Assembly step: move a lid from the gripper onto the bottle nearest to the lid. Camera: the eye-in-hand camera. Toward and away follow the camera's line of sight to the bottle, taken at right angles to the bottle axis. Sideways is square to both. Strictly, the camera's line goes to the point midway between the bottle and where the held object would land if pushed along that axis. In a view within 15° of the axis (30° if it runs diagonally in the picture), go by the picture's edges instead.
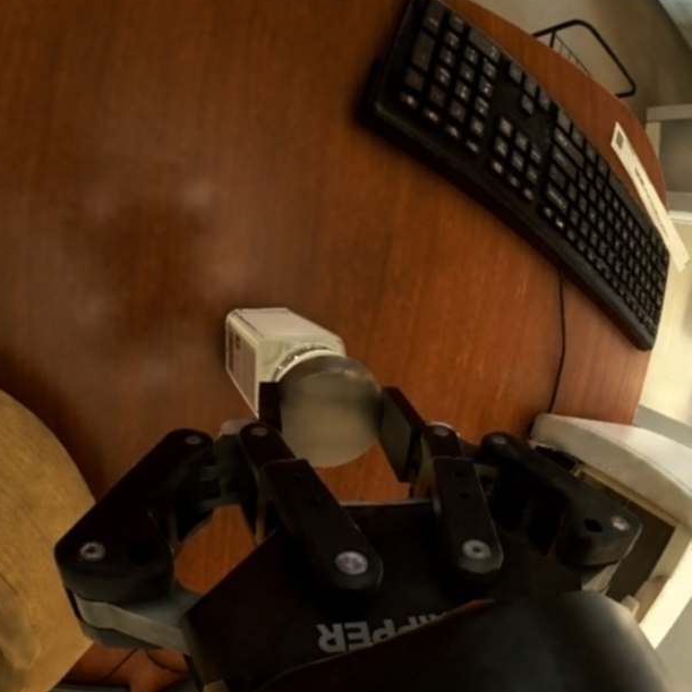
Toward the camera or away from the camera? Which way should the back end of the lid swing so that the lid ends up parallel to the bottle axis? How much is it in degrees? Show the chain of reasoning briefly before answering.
Leading end at [325, 406]
10 mm back along its center line: [329, 419]
If it were straight, that would be at [335, 416]
The difference has a component of 2.1 px toward the camera
At about 2.2 px/mm, that's 2.1 / 2.2 = 1.0 mm
Its back end leans asin(1.0 / 10) = 6° that way, so its leading end points away from the camera
Answer: Away, 6 degrees
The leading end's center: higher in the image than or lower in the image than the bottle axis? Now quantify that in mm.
Lower, 1.5 mm
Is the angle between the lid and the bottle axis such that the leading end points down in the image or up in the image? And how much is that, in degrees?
Up, 14 degrees
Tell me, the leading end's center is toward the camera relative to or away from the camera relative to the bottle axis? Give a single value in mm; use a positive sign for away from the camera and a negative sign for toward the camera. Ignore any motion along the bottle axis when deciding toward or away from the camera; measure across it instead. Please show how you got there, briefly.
Leading end at [325, 406], bottle at [322, 399]
Gap along the axis ≈ 6.8 mm
Pushed straight on, it lands at [318, 400]
Its miss has a component of 1.9 px toward the camera
Scale that way ≈ 2.09 px/mm
Offset = 1.9 / 2.09 = 0.9 mm
Answer: -0.9
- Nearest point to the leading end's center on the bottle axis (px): [329, 405]
